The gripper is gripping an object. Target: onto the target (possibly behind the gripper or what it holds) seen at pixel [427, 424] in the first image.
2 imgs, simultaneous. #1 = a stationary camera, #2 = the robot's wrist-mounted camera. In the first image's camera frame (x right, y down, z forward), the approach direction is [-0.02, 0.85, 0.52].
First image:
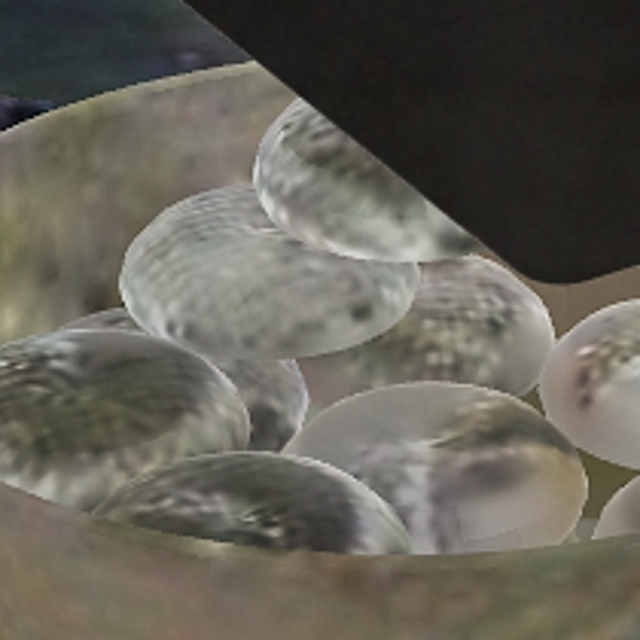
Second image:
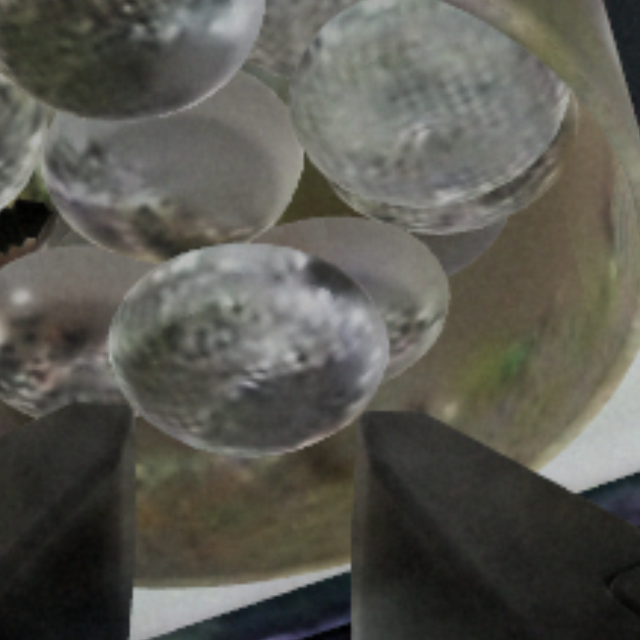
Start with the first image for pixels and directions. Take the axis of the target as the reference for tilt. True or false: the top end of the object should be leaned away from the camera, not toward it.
True
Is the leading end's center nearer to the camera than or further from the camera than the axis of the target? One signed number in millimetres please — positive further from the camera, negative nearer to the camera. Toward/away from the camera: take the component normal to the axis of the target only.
4
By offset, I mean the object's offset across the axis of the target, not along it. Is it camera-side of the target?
No.
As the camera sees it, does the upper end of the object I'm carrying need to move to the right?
Yes
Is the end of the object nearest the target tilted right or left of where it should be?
right
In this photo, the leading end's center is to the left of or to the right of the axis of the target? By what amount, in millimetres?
0 mm
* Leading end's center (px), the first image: [419, 183]
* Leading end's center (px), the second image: [248, 338]
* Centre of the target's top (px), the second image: [174, 203]
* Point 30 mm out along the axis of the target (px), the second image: [189, 616]
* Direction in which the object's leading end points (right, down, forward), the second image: [0.06, -0.78, 0.63]
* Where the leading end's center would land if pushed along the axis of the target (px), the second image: [240, 197]
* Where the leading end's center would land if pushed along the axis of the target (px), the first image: [424, 387]
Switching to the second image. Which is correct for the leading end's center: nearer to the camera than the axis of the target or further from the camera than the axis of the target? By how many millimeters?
0 mm
